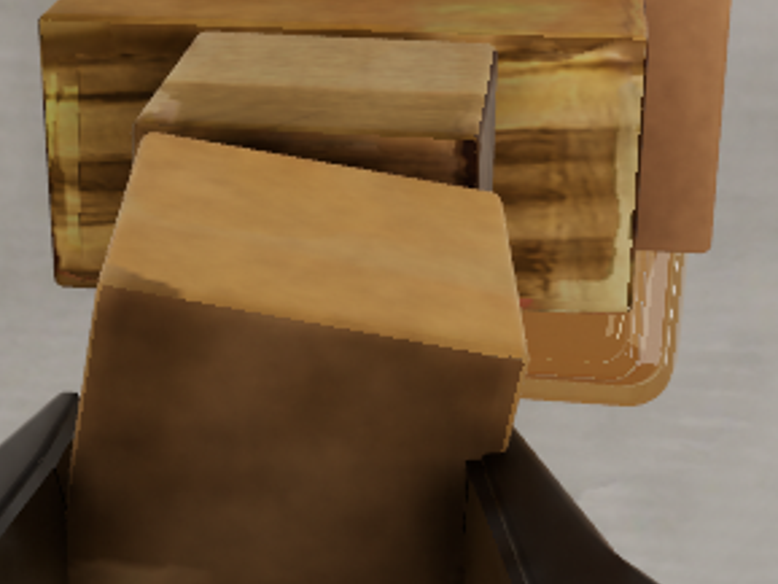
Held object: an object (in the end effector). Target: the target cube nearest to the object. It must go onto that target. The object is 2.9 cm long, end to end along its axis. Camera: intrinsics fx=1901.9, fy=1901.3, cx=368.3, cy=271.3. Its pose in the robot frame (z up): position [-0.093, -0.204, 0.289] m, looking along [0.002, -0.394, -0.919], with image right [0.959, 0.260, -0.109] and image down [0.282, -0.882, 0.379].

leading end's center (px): (293,320)
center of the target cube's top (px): (302,293)
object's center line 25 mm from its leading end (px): (281,476)
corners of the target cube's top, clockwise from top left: (126,120), (482,136), (470,457), (138,437)
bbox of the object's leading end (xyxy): [95, 125, 504, 497]
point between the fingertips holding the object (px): (265,388)
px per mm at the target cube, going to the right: 11.9
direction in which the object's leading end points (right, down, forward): [0.00, -0.42, 0.91]
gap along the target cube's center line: 4.7 mm
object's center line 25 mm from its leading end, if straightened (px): (241,463)
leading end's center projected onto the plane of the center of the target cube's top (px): (301,297)

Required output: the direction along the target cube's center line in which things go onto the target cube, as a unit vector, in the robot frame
[0.00, 0.00, -1.00]

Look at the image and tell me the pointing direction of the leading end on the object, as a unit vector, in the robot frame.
[-0.12, 0.01, -0.99]

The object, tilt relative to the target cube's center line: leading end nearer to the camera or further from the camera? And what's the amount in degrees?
0 degrees

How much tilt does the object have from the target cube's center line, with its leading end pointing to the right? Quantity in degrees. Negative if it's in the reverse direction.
-7

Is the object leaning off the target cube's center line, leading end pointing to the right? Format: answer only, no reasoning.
no

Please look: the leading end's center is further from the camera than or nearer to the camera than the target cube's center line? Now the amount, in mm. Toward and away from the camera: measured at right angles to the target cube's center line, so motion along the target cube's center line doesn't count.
further, 0.4 mm

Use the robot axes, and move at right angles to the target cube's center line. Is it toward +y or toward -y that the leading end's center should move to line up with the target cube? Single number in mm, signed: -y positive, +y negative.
-0.4

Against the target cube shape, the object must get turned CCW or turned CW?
CCW

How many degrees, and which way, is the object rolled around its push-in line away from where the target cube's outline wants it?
10° clockwise.

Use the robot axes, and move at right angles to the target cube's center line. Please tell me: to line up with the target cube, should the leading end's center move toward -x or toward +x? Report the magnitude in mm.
0.0 mm

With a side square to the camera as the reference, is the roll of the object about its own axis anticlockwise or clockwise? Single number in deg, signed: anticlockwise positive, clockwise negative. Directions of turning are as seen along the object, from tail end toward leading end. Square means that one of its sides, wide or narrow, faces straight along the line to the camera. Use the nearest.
-6

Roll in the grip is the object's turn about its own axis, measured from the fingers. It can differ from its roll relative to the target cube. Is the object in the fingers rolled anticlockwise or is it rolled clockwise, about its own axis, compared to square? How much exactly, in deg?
clockwise, 11 degrees

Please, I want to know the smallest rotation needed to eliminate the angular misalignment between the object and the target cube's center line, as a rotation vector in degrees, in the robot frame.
[0, -7, 0]
